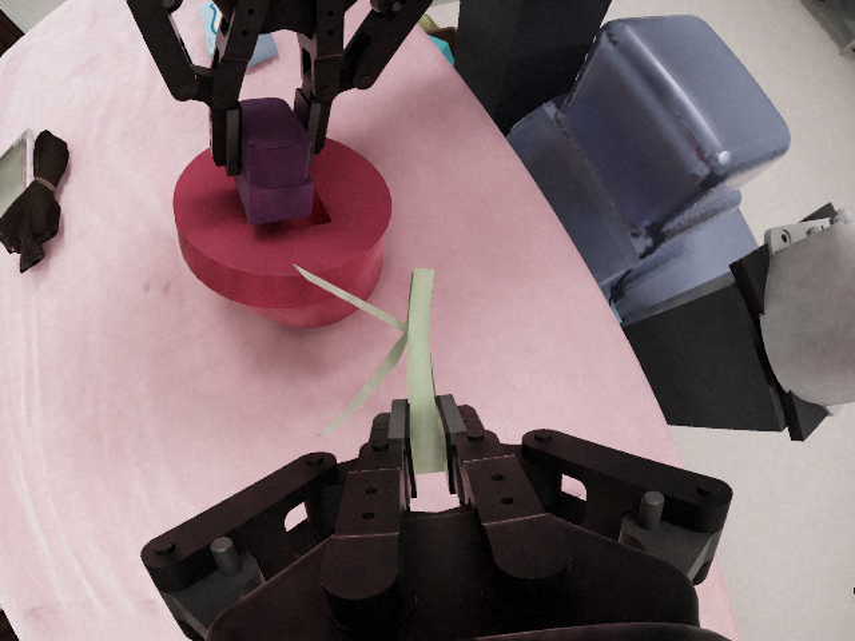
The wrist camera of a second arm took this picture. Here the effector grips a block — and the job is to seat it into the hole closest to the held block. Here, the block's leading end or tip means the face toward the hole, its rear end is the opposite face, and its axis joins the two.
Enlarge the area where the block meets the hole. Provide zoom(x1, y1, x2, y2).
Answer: zoom(150, 90, 400, 340)
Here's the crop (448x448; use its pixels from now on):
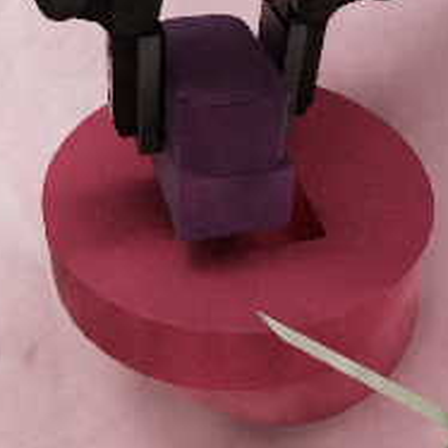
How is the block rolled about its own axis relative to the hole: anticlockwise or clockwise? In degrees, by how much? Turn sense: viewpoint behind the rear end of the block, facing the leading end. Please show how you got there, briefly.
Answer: Across its leading end, its midline runs from (158, 180) to (259, 164)
Matched to the hole, that would run from (158, 180) to (258, 164)
So it's rolled about 0°
So: 0°
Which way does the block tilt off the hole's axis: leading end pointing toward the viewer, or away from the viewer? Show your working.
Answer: If it were straight, the block would be seen about 51° from end-on
It's seen about 57° from end-on
Its rear end leans 57 - 51 = 6° away from the viewer, so its leading end points toward the viewer
So: Toward
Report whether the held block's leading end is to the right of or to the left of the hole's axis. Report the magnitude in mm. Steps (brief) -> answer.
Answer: Leading end at (209, 172), hole at (240, 175)
Gap along the axis ≈ 7.0 mm
Pushed straight in, it lands at (208, 189)
Its miss has a component of 31.2 px to the left
Scale that way ≈ 3.18 px/mm
Offset = 31.2 / 3.18 = 9.8 mm
So: Left, 9.8 mm
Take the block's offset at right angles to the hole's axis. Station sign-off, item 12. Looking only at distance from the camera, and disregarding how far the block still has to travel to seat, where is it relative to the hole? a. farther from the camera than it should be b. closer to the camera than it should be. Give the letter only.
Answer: b
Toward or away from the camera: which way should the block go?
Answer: Away from the camera
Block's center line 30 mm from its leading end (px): (213, 83)
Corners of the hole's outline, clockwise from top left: (166, 123), (264, 110), (327, 236), (213, 258)
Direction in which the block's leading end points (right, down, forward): [-0.27, 0.62, 0.74]
